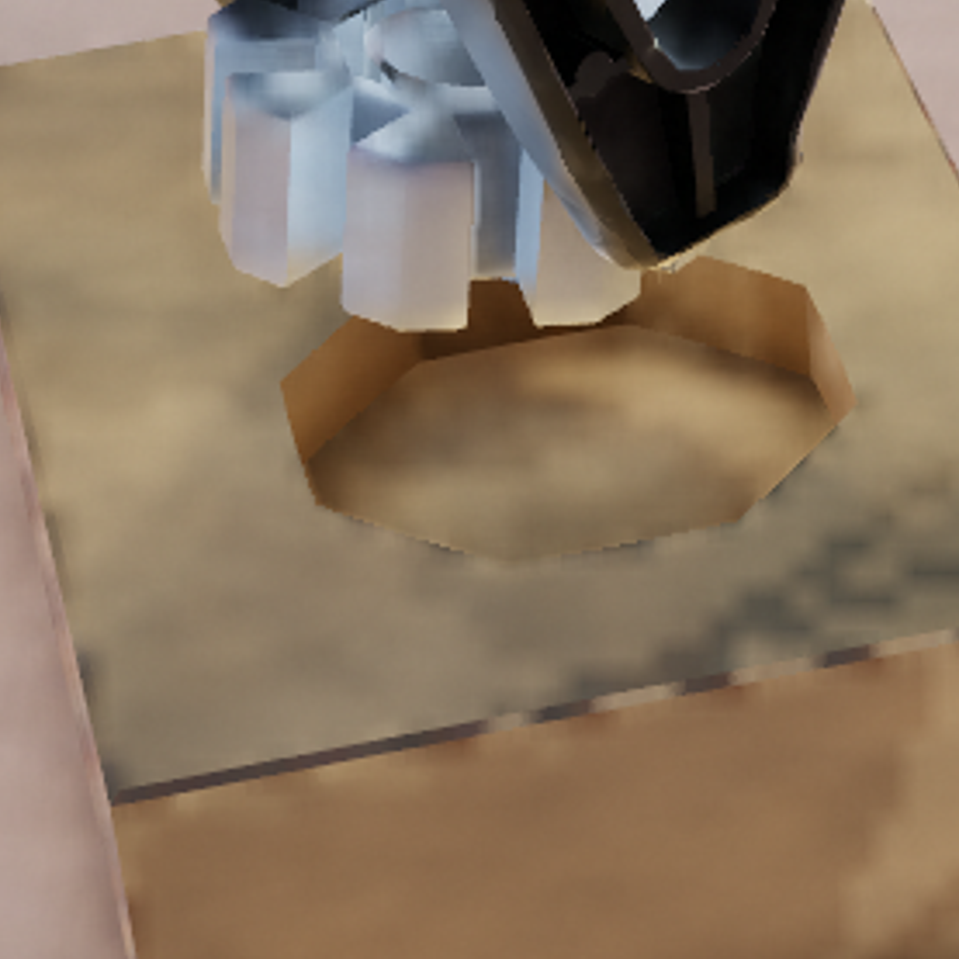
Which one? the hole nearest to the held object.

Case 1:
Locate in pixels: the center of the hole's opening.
(566, 392)

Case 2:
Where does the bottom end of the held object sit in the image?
(454, 217)

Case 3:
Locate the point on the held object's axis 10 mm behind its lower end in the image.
(462, 75)

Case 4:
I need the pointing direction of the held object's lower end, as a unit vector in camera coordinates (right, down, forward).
[-0.08, 0.85, 0.53]

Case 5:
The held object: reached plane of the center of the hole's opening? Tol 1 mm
no

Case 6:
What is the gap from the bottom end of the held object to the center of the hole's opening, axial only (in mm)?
10.4

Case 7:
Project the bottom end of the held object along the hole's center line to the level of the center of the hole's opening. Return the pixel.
(470, 353)

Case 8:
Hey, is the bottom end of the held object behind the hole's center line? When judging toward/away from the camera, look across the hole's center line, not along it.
yes

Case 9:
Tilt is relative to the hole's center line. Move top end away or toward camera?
toward

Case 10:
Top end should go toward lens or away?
toward

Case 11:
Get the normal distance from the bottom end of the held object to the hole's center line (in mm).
8.2
